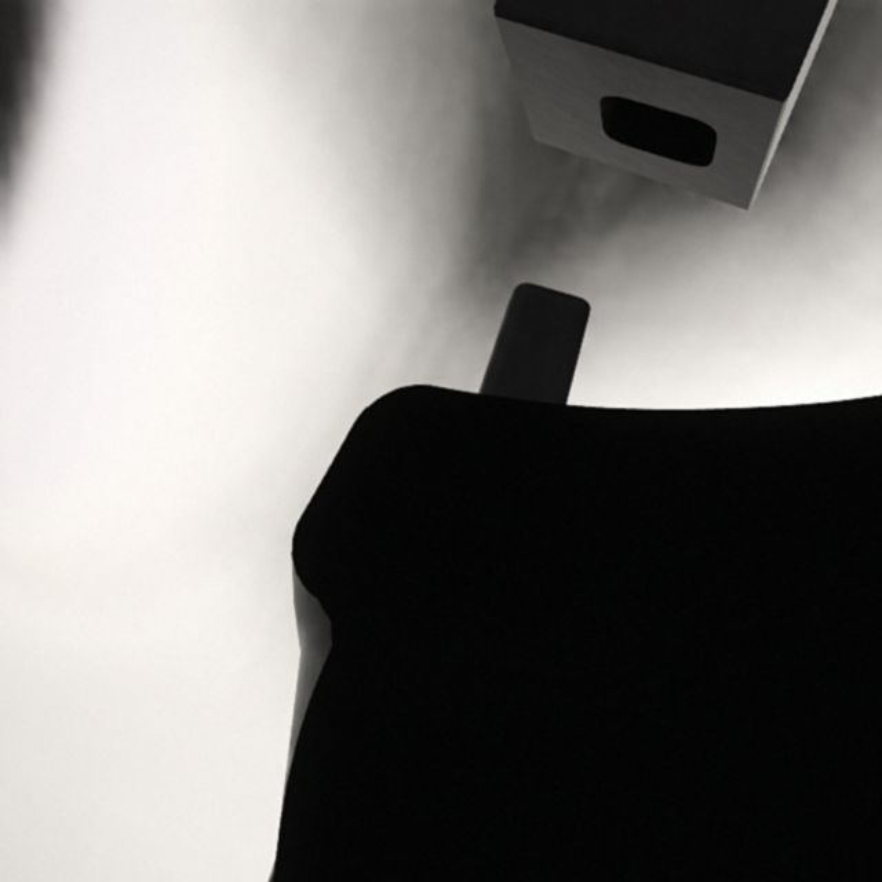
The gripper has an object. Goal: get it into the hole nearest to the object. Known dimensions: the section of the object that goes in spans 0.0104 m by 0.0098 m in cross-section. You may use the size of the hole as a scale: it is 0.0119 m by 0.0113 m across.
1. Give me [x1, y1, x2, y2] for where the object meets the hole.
[382, 0, 882, 500]
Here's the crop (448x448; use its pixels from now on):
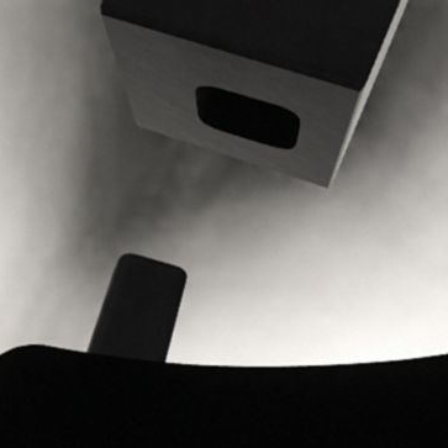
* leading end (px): [150, 268]
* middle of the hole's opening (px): [246, 118]
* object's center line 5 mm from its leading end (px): [138, 309]
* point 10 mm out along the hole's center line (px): [210, 207]
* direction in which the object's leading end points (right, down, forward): [0.29, -0.95, 0.11]
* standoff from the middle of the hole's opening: 16.8 mm
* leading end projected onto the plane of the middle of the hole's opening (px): [205, 134]
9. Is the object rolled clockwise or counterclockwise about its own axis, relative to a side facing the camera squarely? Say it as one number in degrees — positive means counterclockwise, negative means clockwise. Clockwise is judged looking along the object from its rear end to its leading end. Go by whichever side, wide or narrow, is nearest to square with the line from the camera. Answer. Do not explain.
-4
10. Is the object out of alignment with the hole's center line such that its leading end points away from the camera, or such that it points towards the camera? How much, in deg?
away, 8°
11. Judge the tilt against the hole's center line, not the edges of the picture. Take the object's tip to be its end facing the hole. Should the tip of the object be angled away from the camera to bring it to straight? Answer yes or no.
no
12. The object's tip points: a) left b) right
a
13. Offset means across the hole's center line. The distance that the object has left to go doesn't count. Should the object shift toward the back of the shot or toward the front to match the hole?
Toward the front
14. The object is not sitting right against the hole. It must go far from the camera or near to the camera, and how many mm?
Near to the camera, by 9.2 mm.
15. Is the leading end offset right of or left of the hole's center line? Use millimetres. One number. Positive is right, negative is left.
-3.5
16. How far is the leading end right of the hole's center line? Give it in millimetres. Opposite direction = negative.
-3.5
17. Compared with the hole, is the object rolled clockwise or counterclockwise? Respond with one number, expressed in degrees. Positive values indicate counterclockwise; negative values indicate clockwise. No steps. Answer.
-13
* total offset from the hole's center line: 9.8 mm
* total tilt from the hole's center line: 10°
